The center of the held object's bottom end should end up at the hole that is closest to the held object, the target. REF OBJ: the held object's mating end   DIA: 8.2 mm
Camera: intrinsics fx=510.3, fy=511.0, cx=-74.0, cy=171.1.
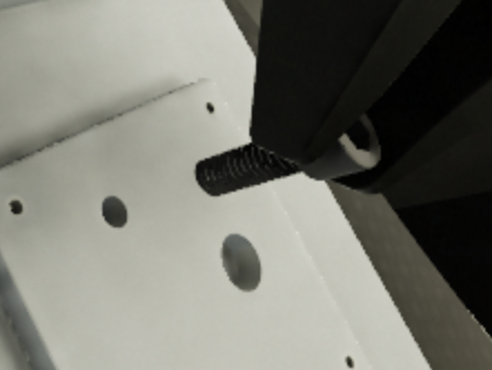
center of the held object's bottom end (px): (207, 178)
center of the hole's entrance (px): (115, 211)
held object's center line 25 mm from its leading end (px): (336, 137)
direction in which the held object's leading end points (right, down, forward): [-0.41, 0.30, 0.86]
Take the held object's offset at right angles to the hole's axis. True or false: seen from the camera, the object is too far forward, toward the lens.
True
